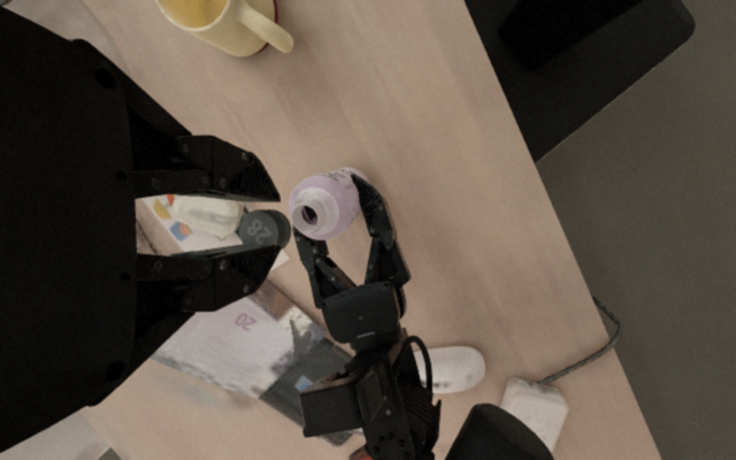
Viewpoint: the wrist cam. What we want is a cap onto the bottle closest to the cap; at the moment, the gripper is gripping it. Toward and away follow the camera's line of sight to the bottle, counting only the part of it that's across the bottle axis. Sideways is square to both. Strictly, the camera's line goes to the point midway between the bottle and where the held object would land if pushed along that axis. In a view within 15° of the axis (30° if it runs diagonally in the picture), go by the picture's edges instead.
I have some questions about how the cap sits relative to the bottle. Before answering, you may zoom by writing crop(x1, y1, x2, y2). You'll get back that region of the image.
crop(240, 190, 360, 310)
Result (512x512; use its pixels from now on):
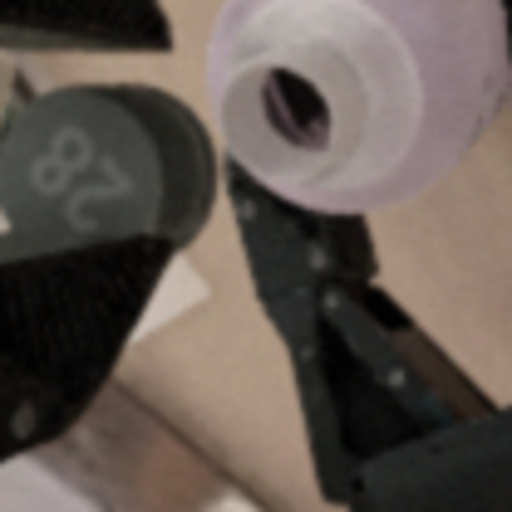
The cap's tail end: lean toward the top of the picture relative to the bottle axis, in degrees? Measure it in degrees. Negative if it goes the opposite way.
13
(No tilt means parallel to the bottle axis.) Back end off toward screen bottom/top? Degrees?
Toward screen top, 13°
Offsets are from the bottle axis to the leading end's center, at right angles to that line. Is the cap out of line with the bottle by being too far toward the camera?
No
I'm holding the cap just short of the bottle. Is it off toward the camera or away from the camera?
It's off away from the camera.
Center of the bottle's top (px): (277, 122)
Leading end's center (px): (136, 174)
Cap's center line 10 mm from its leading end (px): (102, 176)
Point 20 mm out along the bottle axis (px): (236, 149)
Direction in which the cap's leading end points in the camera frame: [0.20, -0.04, 0.98]
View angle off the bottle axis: 25°
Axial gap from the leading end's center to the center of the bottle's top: 31 mm
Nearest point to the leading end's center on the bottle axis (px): (210, 166)
